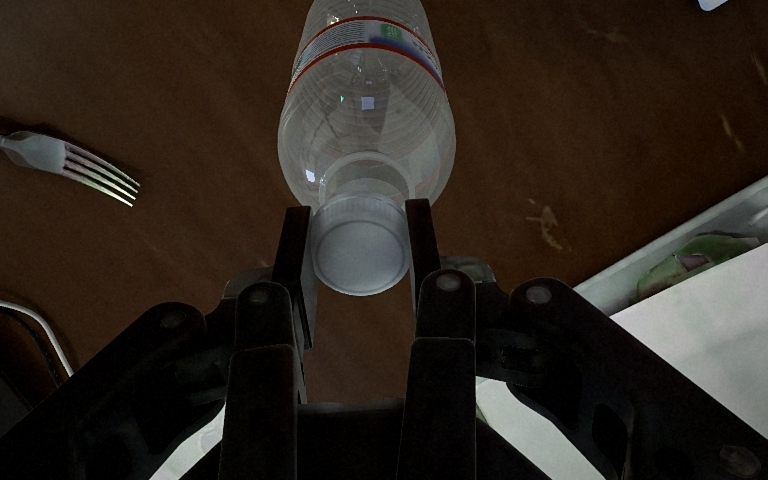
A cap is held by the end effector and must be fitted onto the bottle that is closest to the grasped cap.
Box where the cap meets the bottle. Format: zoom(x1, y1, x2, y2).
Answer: zoom(280, 160, 470, 350)
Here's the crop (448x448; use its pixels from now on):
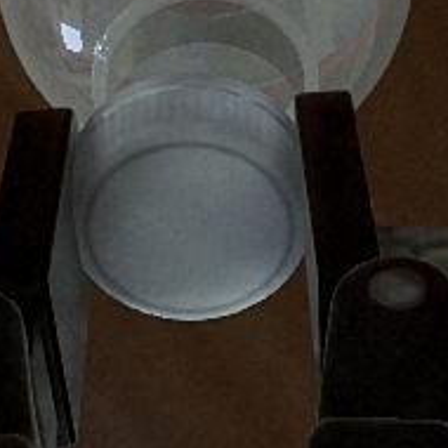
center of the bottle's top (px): [205, 129]
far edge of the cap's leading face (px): [190, 269]
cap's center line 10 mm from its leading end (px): [189, 222]
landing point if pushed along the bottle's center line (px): [191, 143]

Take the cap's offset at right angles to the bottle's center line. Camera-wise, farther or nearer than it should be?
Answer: Farther

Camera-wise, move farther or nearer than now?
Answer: Nearer

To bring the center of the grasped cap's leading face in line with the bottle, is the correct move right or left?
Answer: right

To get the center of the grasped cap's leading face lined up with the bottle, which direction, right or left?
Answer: right
